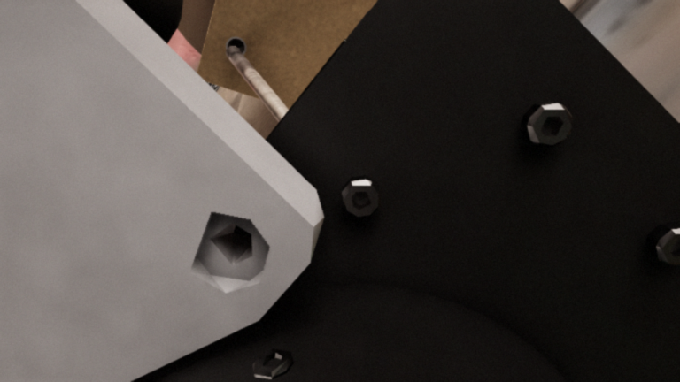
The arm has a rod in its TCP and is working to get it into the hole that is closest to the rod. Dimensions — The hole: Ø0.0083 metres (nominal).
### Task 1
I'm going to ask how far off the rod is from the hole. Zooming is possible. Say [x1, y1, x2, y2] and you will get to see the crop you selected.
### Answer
[170, 0, 270, 100]
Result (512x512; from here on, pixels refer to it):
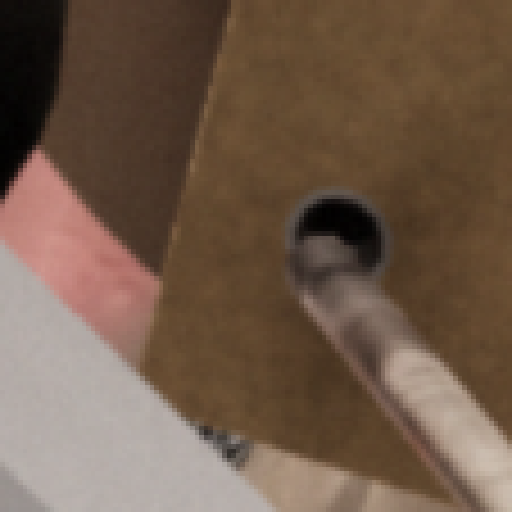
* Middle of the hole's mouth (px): [339, 241]
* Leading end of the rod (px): [318, 268]
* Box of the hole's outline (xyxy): [295, 197, 382, 283]
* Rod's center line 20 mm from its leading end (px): [405, 375]
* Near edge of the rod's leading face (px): [323, 234]
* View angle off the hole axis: 18.8 degrees
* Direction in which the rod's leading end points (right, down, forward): [-0.53, -0.66, 0.53]
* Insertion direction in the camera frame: [-0.16, -0.61, 0.78]
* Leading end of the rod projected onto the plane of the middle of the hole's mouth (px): [319, 257]
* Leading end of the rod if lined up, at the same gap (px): [338, 251]
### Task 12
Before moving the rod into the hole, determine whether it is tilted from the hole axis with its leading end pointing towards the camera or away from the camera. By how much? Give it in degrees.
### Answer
6.0 degrees towards
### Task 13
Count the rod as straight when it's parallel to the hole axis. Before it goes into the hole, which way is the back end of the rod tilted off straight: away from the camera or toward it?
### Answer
The back end is tilted 6.0° away from the camera.
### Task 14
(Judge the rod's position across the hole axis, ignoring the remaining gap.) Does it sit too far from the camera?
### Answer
Yes.
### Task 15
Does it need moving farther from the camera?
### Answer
No.
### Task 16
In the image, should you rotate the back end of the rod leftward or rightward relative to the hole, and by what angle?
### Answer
Leftward, 25.3°
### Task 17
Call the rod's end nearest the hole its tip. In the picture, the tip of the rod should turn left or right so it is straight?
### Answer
right
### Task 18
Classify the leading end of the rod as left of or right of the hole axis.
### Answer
Left
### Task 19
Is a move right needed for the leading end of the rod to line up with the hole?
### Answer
Yes
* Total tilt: 25.9 degrees
